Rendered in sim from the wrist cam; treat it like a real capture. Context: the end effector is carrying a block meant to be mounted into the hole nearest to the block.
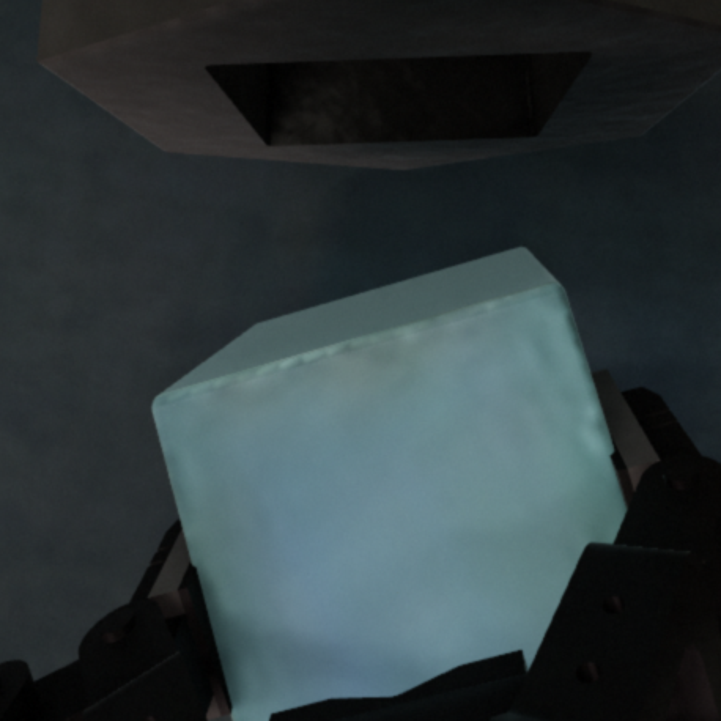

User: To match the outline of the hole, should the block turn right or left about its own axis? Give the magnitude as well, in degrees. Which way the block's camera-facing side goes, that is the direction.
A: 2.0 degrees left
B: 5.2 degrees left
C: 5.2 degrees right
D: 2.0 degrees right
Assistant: C
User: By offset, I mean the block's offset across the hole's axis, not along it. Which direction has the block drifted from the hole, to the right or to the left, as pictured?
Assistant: It has drifted to the left.
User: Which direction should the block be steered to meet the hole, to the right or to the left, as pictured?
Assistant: It should be steered to the right.
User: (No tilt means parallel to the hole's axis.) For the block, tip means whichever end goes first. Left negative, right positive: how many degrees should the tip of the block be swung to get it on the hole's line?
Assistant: 15.0°
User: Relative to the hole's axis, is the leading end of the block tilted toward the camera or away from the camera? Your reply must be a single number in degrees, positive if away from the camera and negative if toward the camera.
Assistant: -9.0
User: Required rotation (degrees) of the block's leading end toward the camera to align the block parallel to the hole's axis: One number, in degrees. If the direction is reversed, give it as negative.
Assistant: -9.0
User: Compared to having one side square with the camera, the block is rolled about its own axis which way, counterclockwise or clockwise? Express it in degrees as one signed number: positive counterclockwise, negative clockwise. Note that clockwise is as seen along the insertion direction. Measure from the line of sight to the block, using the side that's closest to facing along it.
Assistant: 8.7
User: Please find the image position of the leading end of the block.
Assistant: (372, 307)
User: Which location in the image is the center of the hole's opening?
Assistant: (399, 107)
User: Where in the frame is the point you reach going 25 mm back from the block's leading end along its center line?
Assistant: (408, 427)
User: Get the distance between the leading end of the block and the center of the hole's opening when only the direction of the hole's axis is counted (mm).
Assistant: 44 mm
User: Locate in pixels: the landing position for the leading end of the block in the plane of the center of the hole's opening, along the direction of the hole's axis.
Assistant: (368, 103)
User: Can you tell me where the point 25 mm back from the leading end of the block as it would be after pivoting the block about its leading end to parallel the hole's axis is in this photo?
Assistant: (375, 437)
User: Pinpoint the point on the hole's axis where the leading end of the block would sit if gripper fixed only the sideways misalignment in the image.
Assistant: (406, 306)
